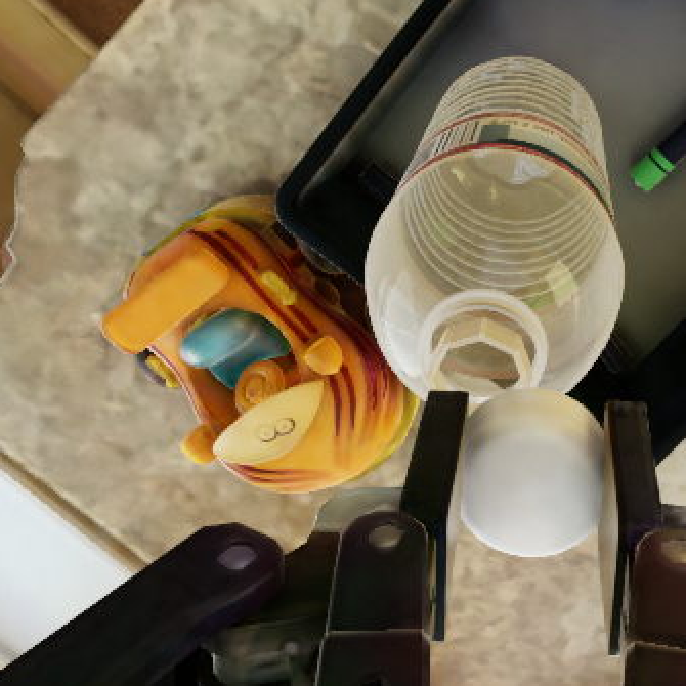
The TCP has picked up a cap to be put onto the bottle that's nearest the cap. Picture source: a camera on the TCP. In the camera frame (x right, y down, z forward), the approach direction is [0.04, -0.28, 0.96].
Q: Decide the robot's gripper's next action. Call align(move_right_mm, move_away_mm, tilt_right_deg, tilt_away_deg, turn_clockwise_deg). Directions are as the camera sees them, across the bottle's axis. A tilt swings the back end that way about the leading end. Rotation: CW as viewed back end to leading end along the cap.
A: align(-11.6, 4.0, 0, 2, 0)

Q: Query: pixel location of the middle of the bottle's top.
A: x=477, y=382

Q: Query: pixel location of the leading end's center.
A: x=532, y=456

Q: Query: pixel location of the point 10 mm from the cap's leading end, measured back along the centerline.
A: x=530, y=489

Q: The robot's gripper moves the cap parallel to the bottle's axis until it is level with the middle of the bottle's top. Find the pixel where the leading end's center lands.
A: x=536, y=370

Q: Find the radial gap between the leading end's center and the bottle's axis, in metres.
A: 0.012
